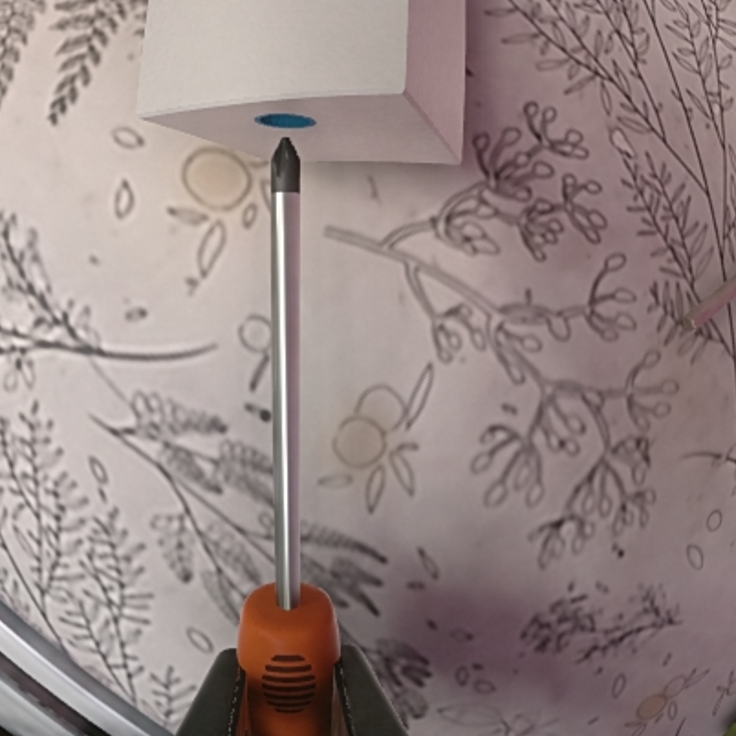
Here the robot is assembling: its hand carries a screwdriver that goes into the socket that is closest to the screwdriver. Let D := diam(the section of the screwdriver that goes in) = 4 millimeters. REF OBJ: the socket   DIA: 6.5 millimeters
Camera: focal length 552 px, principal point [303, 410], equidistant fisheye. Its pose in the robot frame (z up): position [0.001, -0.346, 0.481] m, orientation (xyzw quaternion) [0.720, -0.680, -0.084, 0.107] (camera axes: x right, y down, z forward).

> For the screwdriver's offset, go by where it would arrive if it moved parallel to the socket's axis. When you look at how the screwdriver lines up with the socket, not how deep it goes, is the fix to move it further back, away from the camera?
No
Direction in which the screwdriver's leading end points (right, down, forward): [0.01, -0.95, -0.30]

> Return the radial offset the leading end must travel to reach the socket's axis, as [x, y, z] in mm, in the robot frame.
[0.0, 0.1, 3.3]

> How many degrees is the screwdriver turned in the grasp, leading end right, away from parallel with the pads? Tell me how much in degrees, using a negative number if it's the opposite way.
1
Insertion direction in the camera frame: [0.06, -0.96, -0.27]
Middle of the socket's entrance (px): [285, 121]
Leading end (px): [285, 137]
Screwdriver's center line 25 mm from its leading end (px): [285, 320]
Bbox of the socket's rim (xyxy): [259, 114, 310, 127]

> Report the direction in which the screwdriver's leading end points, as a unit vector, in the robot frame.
[1.00, 0.06, 0.04]

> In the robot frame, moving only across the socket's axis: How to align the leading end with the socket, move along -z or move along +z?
+z

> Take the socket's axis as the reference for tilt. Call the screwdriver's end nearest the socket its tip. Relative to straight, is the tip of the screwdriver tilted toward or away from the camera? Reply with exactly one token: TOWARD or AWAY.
TOWARD

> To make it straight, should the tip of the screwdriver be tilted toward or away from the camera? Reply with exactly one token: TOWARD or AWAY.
AWAY

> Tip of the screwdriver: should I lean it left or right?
Right.
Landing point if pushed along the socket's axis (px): [286, 127]

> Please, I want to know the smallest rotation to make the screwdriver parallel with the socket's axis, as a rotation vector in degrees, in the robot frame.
[0, 2, -3]
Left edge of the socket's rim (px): [259, 120]
